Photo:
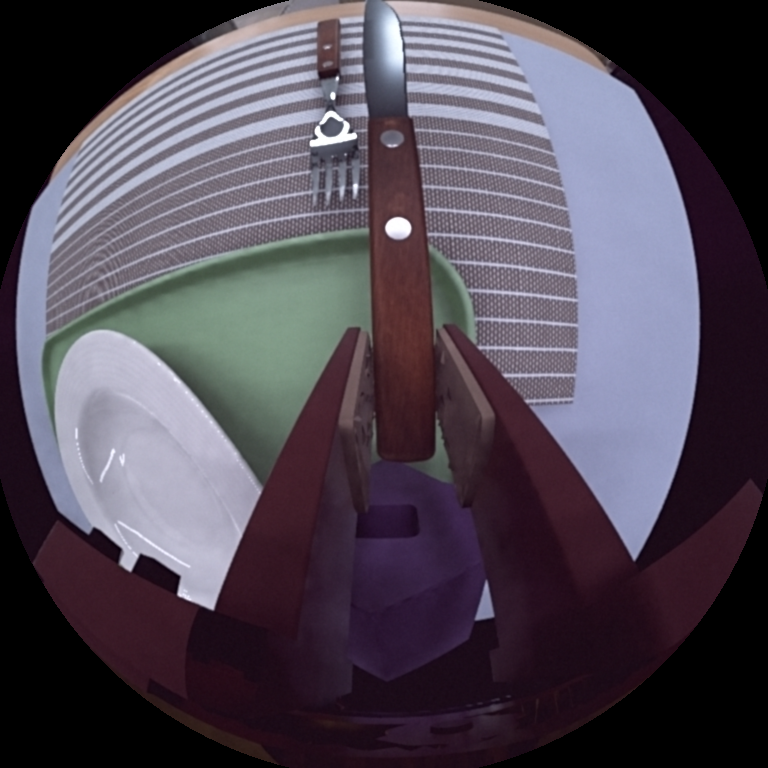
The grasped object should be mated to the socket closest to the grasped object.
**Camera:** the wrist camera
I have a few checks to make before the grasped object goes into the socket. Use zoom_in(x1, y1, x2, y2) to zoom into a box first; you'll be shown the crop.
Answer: zoom_in(240, 200, 650, 610)
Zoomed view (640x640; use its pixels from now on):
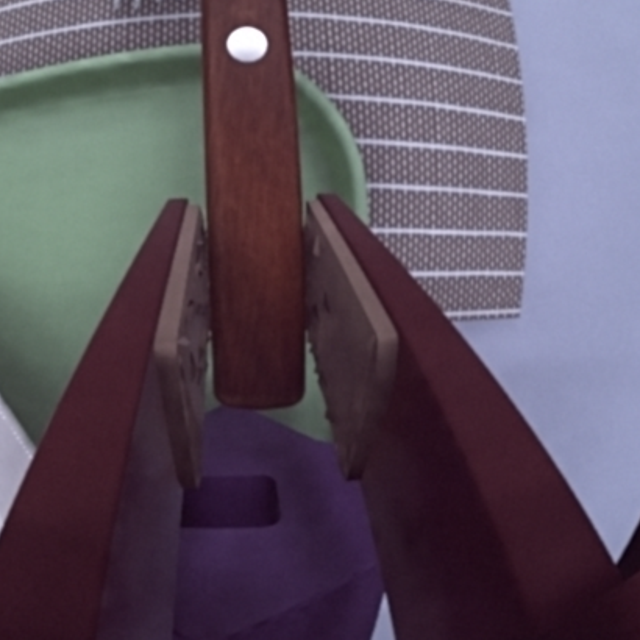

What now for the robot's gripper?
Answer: Tilt the grasped object's rear end 5° to the far side, pivoting on its leading end. Move the grasped object 8.6 mm left and 6.0 mm to the near side. Then push it straight in.

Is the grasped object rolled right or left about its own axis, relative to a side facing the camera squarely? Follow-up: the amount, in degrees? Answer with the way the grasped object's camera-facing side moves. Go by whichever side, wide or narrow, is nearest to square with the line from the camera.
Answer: 0°

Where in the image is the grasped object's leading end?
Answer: (259, 400)

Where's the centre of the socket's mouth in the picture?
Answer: (221, 500)

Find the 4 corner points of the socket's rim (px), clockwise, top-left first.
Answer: (172, 476), (277, 474), (281, 526), (157, 527)

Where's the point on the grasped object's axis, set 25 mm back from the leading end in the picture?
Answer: (256, 274)

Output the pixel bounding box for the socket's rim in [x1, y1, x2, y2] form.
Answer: [157, 474, 281, 527]

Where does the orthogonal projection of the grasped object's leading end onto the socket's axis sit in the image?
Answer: (213, 418)

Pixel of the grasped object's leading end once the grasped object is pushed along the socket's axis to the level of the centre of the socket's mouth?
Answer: (262, 480)

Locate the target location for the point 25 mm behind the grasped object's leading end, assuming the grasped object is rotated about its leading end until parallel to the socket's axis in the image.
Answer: (252, 272)

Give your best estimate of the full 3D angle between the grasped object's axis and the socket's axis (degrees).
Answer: 5
